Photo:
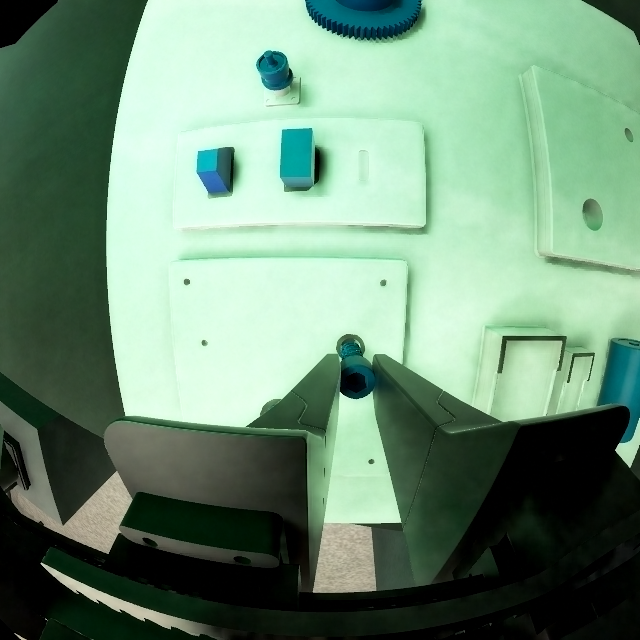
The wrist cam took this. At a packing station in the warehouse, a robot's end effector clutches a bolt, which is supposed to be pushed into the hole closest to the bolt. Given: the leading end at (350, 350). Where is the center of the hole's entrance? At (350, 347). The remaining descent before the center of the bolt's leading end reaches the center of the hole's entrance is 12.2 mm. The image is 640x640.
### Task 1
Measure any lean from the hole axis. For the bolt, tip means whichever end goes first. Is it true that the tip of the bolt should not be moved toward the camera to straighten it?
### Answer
Yes
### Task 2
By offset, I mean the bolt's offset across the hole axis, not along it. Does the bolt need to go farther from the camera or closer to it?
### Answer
Farther from the camera, by 2.2 mm.
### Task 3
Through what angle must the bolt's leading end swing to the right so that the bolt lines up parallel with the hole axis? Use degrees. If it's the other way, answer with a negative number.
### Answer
1
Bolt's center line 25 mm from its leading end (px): (355, 379)
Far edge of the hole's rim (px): (351, 357)
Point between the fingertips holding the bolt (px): (351, 368)
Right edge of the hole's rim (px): (360, 346)
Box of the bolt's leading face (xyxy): [340, 341, 360, 360]
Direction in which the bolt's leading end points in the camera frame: [0.03, -0.29, 0.96]
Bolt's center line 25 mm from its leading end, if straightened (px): (352, 371)
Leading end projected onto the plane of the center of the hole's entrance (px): (349, 343)
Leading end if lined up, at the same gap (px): (351, 355)
